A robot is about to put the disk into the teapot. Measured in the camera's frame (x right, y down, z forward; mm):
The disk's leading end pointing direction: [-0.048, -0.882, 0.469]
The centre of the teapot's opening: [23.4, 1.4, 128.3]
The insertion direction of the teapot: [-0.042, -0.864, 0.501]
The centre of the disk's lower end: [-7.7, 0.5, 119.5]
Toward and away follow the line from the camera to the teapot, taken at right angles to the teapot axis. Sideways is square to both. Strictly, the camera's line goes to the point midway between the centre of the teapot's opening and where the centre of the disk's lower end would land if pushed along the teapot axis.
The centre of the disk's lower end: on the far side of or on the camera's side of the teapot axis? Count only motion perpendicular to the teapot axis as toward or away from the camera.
Camera's side

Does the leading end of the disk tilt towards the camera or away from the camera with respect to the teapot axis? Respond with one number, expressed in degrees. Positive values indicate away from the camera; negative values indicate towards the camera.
-2

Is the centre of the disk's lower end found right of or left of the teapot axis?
Left
